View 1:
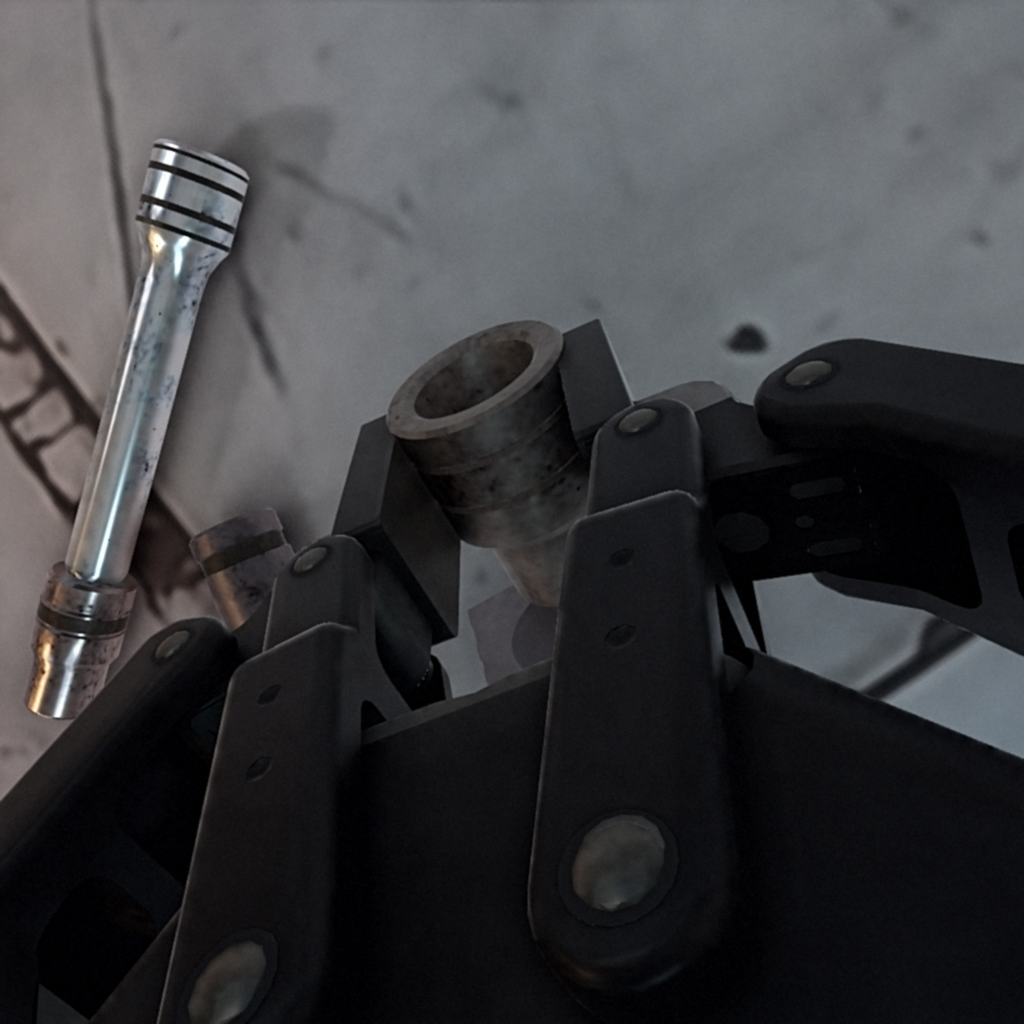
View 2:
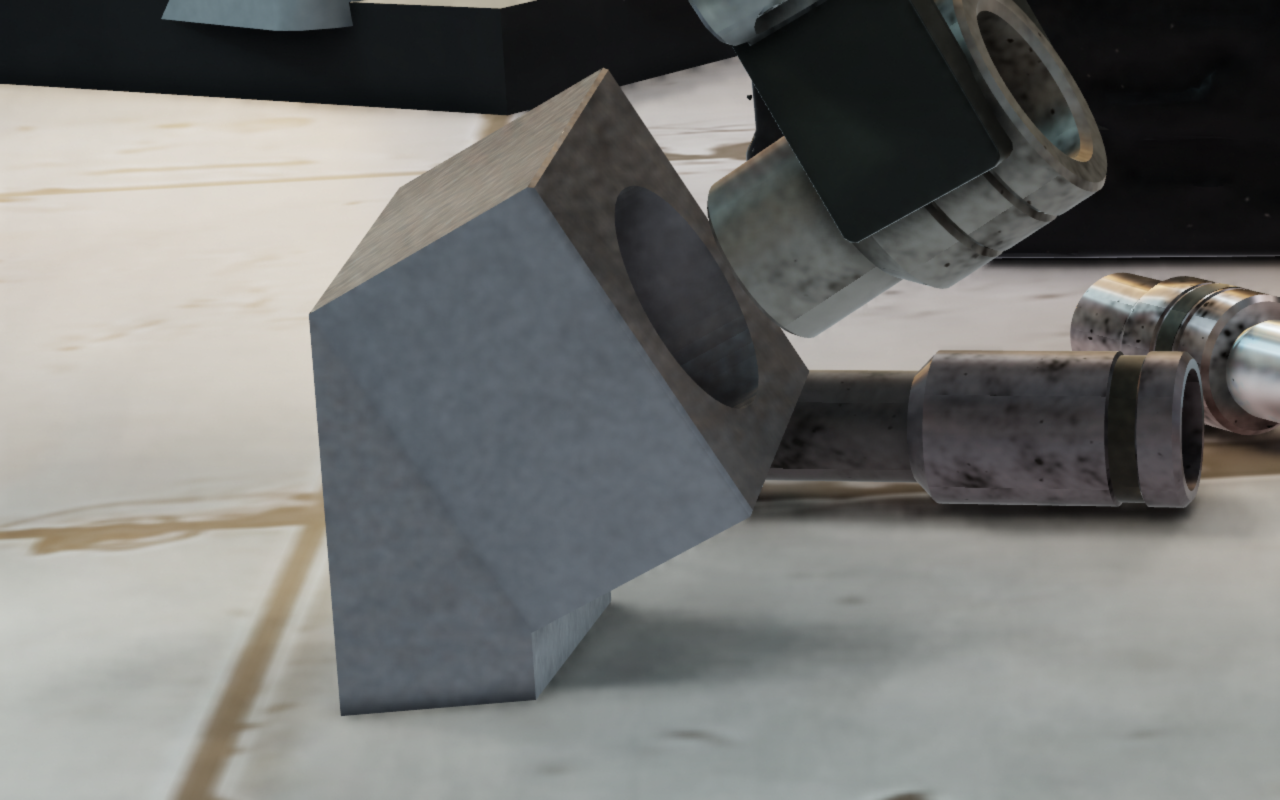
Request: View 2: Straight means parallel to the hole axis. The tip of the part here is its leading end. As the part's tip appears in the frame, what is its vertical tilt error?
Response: Tip tilted down
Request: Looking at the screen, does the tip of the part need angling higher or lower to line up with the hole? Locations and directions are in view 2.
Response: Higher
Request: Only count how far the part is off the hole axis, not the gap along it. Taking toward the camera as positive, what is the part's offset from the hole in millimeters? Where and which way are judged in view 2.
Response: 2.7 mm
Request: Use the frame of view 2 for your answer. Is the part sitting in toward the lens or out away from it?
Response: in
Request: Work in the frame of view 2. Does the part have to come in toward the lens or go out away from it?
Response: out
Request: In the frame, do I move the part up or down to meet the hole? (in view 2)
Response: up
